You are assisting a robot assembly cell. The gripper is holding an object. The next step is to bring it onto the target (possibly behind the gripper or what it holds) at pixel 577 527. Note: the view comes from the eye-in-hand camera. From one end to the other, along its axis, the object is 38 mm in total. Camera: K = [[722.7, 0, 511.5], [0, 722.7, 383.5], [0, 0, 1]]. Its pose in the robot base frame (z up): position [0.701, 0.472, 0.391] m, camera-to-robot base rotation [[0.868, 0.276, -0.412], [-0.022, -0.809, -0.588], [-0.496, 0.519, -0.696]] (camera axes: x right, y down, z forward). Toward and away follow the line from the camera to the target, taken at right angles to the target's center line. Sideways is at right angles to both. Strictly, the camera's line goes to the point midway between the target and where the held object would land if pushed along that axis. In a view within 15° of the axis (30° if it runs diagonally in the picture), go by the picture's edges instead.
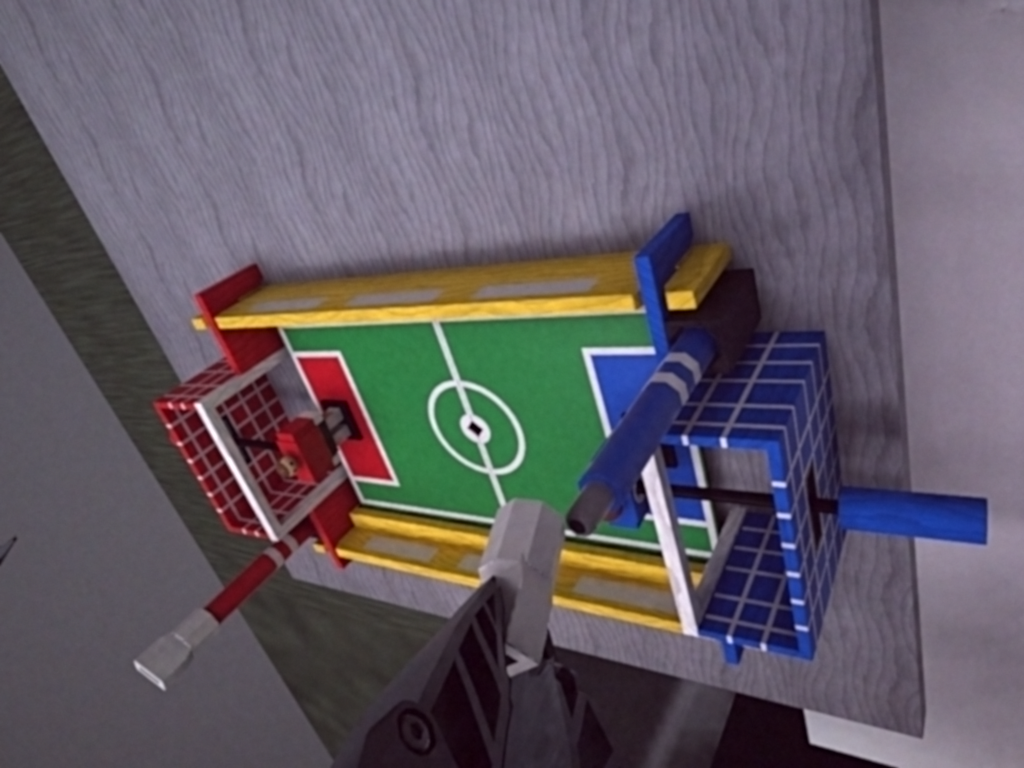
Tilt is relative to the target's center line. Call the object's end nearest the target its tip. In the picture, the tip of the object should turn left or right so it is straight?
right

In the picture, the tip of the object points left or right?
left

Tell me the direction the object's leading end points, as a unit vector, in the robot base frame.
[-0.28, 0.07, -0.96]

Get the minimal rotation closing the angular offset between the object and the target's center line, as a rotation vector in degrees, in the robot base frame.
[-4, -16, 0]

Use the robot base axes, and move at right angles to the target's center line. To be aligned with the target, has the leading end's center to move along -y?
yes

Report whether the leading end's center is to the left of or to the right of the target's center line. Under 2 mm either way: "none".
left

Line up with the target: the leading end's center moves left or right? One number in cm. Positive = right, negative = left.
1.0

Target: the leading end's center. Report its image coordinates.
(532, 521)

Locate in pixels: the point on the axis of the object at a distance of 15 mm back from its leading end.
(517, 572)

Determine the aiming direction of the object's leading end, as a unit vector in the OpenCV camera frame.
[0.23, -0.63, 0.74]

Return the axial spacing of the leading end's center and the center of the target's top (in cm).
0.6

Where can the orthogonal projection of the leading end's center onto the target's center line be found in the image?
(567, 542)

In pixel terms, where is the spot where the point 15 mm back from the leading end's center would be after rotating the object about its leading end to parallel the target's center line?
(500, 564)
